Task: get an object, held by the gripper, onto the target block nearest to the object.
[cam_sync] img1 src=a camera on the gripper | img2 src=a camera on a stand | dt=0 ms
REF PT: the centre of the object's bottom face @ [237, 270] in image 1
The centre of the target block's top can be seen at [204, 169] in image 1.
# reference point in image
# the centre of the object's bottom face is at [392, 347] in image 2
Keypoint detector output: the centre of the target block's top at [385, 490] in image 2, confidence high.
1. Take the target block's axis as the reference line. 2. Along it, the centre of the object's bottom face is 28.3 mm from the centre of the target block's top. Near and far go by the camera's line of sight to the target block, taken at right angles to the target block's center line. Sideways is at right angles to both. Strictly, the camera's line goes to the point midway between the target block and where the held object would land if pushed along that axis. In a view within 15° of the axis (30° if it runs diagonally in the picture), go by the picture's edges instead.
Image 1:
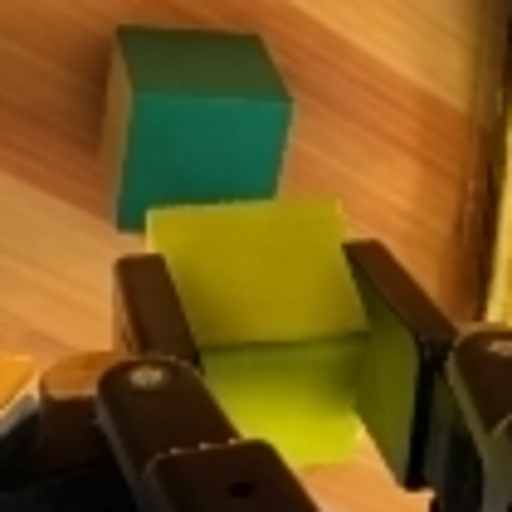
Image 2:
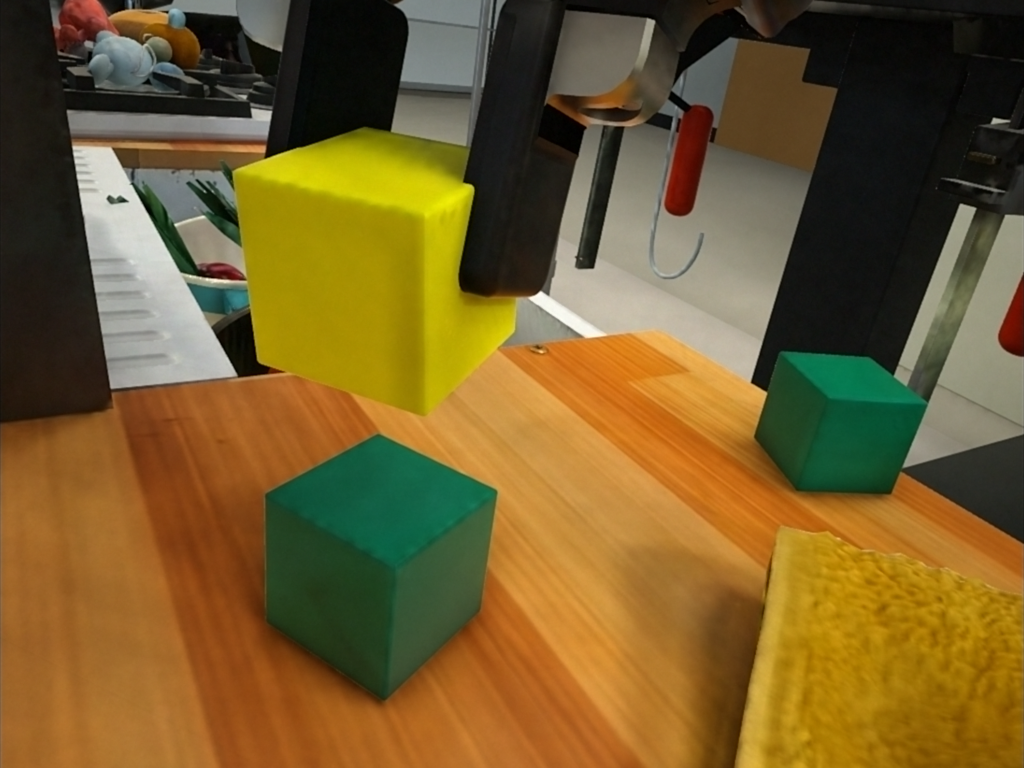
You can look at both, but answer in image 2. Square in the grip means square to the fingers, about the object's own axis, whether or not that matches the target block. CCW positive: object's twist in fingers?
+1.9°

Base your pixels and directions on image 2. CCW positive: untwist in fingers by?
-1.9°

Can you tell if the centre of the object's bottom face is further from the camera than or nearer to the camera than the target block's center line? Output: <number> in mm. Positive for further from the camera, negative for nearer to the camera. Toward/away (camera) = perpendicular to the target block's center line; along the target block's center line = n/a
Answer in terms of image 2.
-1.8

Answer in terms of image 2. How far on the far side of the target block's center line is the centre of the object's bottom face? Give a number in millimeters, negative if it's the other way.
-1.8

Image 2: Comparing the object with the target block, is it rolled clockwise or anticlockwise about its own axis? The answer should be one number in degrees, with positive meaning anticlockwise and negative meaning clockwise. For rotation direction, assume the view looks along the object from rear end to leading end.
+8.0

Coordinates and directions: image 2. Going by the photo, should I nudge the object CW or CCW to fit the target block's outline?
Nudge it 8.0° CW.

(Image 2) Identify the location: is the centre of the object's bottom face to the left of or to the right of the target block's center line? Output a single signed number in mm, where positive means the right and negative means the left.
-0.5

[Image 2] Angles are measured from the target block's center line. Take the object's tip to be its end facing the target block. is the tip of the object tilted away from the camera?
yes

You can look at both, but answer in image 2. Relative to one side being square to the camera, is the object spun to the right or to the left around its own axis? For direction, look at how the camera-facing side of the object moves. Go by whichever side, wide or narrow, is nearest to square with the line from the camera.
Left

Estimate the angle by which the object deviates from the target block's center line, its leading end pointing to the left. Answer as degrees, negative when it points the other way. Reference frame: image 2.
-4.8

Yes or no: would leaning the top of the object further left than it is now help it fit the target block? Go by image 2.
no

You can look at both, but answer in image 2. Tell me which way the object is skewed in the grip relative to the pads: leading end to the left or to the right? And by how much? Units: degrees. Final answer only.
0.7° right
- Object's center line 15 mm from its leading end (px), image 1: [253, 338]
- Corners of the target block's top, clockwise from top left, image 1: [133, 92], [297, 100], [268, 239], [114, 234]
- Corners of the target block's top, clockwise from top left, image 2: [261, 492], [378, 430], [501, 489], [395, 569]
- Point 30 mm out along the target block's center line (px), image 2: [397, 333]
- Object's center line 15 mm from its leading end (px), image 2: [390, 258]
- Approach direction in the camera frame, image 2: [-0.13, 0.89, 0.44]
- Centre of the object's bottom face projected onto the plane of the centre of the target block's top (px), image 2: [382, 496]
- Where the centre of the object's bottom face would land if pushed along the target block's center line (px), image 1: [206, 177]
